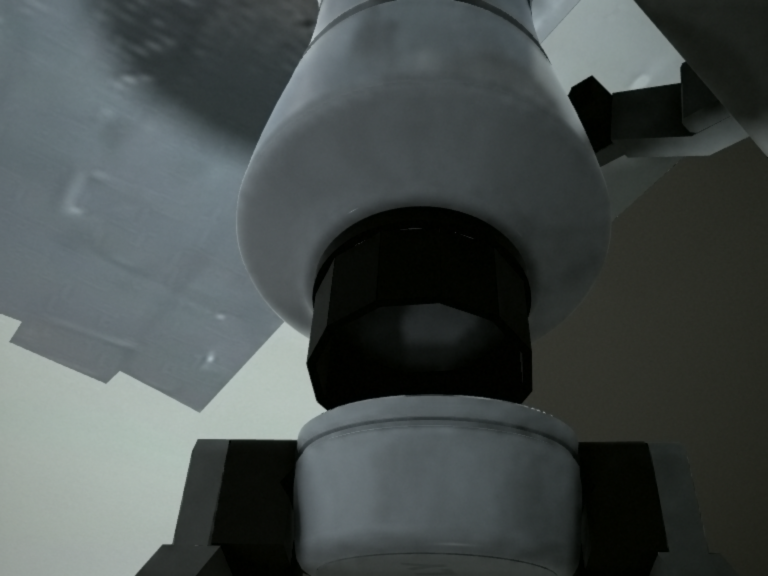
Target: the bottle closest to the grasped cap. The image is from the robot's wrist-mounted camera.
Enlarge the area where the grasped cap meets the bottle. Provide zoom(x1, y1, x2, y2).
zoom(220, 146, 650, 576)
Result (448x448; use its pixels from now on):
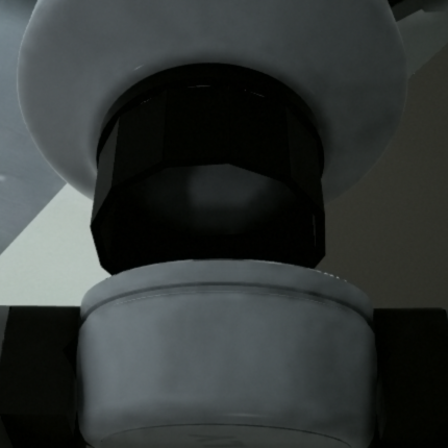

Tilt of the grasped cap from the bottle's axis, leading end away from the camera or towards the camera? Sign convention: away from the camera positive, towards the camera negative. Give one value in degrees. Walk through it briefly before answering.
If it were straight, the grasped cap would be seen about 53° from end-on
It's seen about 72° from end-on
Its tail end leans 72 - 53 = 19° away from the camera, so its leading end points towards the camera
=> -19

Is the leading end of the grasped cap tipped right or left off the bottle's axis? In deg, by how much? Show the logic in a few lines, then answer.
Leading end at [225, 309]
10 mm back along its center line: [225, 381]
If it were straight, that would be at [226, 371]
The difference has a component of 0.5 px left
At about 7.56 px/mm, that's 0.5 / 7.56 = 0.1 mm
Its tail end leans asin(0.1 / 10) = 1° that way, so its leading end points right
=> right, 1°

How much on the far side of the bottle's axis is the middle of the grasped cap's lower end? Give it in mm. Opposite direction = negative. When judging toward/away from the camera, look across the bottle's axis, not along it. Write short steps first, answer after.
Leading end at [225, 309], bottle at [208, 240]
Gap along the axis ≈ 10.3 mm
Pushed straight on, it lands at [225, 253]
Its miss has a component of 12.0 px away from the camera
Scale that way ≈ 4.48 px/mm
Offset = 12.0 / 4.48 = 2.7 mm
=> 2.7

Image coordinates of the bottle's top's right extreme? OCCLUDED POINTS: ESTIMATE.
[328, 241]

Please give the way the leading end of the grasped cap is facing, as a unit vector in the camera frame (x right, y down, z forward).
[0.03, -0.88, 0.47]

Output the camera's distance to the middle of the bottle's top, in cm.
13.5 cm

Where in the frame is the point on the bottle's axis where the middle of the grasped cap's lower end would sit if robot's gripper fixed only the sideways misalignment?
[207, 297]

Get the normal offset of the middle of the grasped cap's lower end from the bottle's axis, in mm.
3.7 mm
